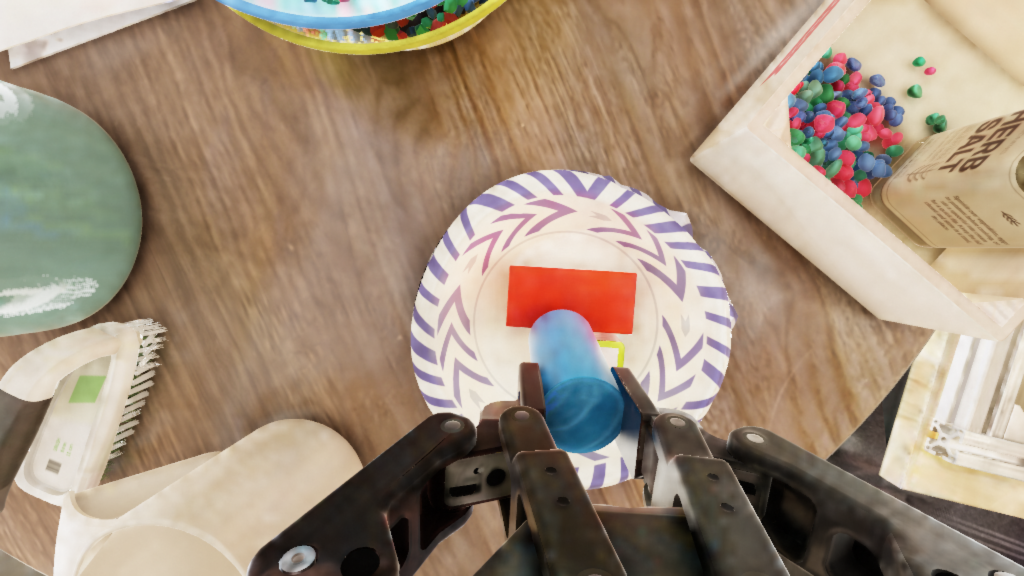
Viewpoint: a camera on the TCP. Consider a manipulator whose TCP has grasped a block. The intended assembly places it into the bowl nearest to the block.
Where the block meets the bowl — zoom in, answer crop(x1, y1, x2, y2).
crop(360, 80, 820, 540)
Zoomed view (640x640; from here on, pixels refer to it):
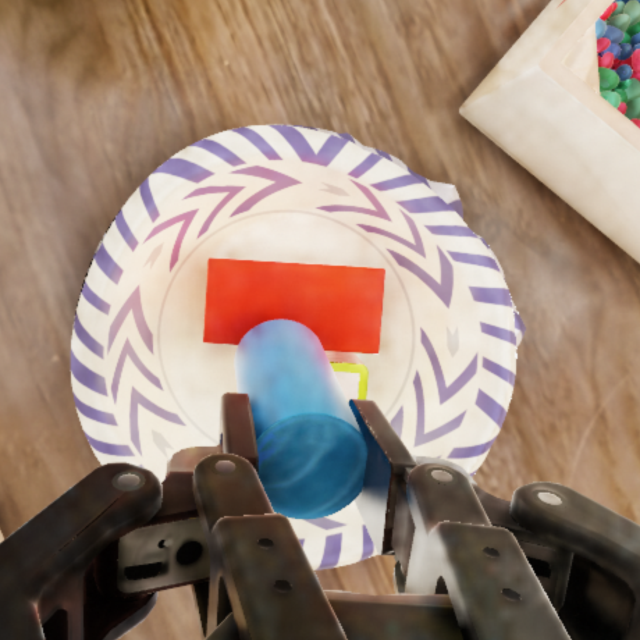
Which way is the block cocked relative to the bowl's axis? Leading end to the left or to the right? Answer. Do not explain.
Left
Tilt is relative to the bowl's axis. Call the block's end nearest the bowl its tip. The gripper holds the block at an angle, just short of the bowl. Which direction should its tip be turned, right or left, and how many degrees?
Right, 3 degrees
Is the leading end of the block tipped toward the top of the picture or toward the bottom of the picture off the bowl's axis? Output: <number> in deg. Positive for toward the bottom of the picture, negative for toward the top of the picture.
-14
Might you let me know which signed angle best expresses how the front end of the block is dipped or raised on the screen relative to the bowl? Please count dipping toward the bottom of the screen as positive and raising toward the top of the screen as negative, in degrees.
-14°
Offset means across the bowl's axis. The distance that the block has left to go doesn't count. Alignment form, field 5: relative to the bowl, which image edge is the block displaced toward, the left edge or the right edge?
Left edge
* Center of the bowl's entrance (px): (286, 356)
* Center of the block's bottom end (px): (279, 360)
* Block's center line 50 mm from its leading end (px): (302, 445)
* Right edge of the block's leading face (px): (324, 360)
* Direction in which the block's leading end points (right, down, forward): [-0.01, -0.31, 0.95]
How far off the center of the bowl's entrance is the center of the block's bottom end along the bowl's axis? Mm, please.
Can't tell exactly when looking along the axis: probably 1 to 23 mm. A look from the side would help.
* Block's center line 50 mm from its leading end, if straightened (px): (291, 399)
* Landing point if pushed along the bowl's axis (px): (278, 358)
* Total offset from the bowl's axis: 2.8 mm
